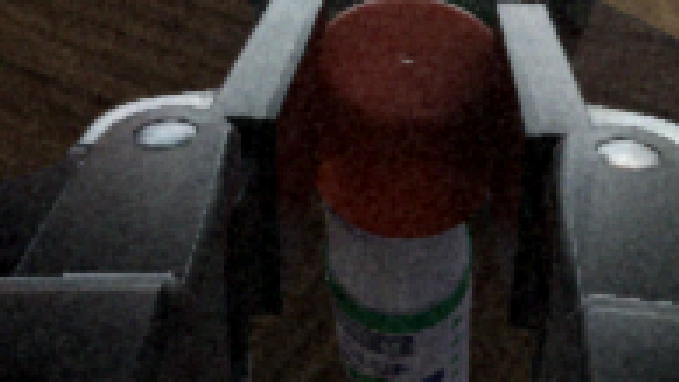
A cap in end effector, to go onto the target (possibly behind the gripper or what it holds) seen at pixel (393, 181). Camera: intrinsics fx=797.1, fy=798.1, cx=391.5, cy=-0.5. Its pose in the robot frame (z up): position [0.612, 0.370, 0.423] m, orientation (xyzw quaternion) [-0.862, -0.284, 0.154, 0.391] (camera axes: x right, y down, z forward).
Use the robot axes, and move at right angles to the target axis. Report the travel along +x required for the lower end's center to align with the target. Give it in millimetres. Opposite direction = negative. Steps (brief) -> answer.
Move right ≈ -1.7 mm, along [0.77, 0.64, 0.00]
Move farther from the camera ≈ 5.7 mm, along [-0.64, 0.77, 0.00]
x: -1.7 × 0.77 + 5.7 × -0.64 = -5.0 mm
Answer: -5.0
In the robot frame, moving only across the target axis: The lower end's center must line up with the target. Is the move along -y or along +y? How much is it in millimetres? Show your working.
Move right ≈ -1.7 mm, along [0.77, 0.64, 0.00]
Move farther from the camera ≈ 5.7 mm, along [-0.64, 0.77, 0.00]
y: -1.7 × 0.64 + 5.7 × 0.77 = 3.3 mm
Answer: +y, 3.3 mm
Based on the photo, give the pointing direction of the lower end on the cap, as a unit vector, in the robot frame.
[-0.05, -0.04, -1.00]
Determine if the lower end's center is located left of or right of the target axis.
Right
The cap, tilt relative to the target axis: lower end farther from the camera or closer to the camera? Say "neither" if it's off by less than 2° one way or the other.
neither
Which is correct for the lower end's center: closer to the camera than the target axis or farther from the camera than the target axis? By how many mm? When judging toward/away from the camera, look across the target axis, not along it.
Closer, 5.7 mm
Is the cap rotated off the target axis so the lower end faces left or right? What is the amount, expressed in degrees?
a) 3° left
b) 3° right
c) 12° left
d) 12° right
a
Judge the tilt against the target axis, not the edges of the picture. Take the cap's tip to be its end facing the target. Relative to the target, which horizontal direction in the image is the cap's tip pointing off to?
Left
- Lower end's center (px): (403, 161)
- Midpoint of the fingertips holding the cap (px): (409, 66)
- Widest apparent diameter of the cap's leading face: 180 px
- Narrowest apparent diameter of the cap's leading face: 144 px
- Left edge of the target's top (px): (321, 185)
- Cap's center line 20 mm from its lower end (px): (408, 63)
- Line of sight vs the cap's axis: 38°
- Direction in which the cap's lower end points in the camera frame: [-0.02, 0.76, 0.65]
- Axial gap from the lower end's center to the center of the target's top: 12.2 mm
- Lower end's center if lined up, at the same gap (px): (390, 132)
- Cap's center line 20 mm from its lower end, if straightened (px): (398, 63)
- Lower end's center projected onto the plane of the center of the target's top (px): (406, 210)
